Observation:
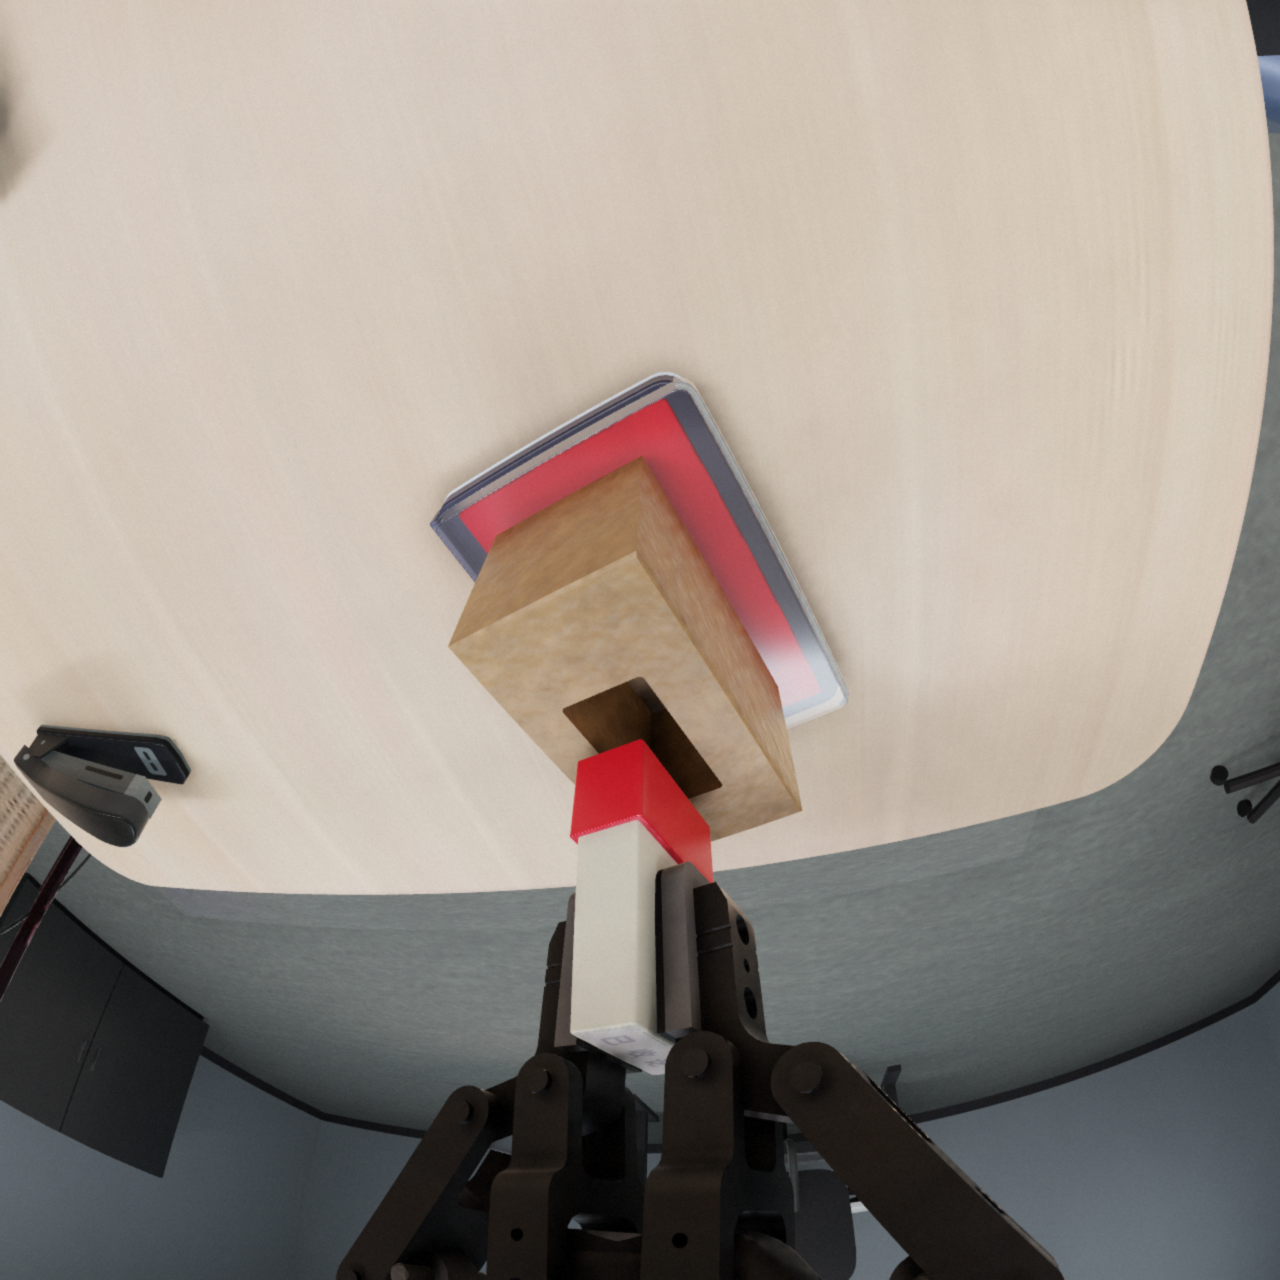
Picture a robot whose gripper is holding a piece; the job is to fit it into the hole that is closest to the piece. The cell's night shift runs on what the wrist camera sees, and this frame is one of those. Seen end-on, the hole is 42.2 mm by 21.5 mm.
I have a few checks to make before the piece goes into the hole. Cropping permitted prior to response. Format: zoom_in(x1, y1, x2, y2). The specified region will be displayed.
zoom_in(490, 550, 1060, 1120)
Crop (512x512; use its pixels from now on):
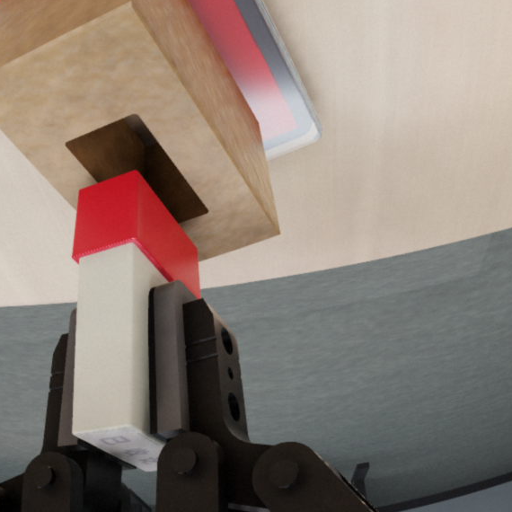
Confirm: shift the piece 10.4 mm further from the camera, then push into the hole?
Not yet. That move goes the wrong way. Move the piece 10.4 mm nearer to the camera. Then push it straight in.
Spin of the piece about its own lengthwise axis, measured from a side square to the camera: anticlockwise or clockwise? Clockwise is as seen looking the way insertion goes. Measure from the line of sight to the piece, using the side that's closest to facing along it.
anticlockwise
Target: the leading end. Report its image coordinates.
(141, 221)
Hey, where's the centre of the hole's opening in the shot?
(140, 180)
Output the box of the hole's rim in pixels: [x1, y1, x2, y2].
[63, 112, 210, 235]
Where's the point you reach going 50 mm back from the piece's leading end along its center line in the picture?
(140, 390)
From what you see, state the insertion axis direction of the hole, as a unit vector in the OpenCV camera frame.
[0.02, -0.59, 0.80]
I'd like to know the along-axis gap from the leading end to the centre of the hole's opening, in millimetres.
5.8 mm
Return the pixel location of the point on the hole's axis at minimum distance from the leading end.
(140, 196)
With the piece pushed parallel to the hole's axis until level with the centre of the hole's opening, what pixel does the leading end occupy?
(141, 205)
